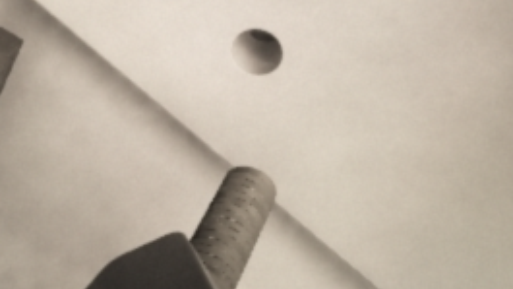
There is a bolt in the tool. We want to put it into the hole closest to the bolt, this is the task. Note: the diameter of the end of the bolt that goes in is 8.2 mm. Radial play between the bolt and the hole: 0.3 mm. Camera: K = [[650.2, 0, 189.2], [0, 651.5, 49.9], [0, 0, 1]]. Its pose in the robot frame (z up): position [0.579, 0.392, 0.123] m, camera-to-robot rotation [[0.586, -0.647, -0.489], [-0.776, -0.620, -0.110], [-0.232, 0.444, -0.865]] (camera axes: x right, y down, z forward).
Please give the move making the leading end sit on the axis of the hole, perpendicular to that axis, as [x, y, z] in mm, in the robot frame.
[5.6, 8.4, 0.0]

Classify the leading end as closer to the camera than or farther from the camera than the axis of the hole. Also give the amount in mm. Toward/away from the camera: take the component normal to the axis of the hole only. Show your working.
Leading end at [251, 186], hole at [256, 52]
Gap along the axis ≈ 25.2 mm
Pushed straight in, it lands at [271, 100]
Its miss has a component of 42.1 px farther from the camera
Scale that way ≈ 4.8 px/mm
Offset = 42.1 / 4.8 = 8.8 mm
Final answer: farther, 8.8 mm

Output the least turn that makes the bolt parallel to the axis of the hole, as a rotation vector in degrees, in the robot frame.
[4, 12, 0]

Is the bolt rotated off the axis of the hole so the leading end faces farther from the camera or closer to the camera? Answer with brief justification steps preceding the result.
If it were straight, the bolt would be seen about 39° from end-on
It's seen about 49° from end-on
Its tail end leans 49 - 39 = 10° farther from the camera, so its leading end points closer to the camera
Final answer: closer

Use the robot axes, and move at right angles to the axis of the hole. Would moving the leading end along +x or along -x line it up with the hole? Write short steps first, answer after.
Move right ≈ -4.9 mm, along [0.45, -0.89, 0.00]
Move farther from the camera ≈ -8.8 mm, along [-0.89, -0.45, 0.00]
x: -4.9 × 0.45 + -8.8 × -0.89 = 5.6 mm
Final answer: +x

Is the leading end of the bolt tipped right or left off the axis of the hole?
right

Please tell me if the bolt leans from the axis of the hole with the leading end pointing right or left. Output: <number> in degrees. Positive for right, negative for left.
9

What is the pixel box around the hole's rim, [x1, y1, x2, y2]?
[231, 30, 281, 75]

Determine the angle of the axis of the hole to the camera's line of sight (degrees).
28°

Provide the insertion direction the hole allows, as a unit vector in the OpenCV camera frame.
[0.23, -0.44, 0.87]

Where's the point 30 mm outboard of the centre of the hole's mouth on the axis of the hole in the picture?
[225, 150]

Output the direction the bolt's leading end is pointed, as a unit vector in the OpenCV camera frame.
[0.41, -0.52, 0.75]

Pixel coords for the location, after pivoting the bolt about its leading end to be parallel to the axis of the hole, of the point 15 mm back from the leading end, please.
[233, 258]

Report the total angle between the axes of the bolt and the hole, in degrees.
13°

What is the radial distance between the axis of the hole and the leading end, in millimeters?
10.1 mm
